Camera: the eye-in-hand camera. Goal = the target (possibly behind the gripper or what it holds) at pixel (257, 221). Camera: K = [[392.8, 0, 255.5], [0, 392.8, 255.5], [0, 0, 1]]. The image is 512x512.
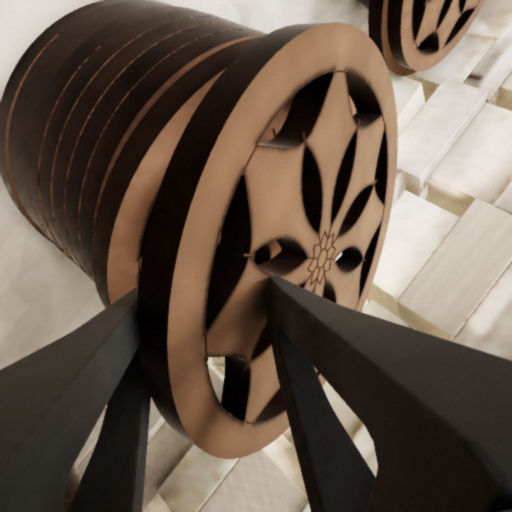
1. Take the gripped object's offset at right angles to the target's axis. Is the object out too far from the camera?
No
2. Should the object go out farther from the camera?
Yes
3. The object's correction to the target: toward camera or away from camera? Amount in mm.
Away from camera, 16.7 mm.
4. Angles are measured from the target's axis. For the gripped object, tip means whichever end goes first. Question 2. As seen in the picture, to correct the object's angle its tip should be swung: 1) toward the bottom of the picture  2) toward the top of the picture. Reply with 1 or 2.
2
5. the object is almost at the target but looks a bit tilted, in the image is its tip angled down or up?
its tip is angled down.
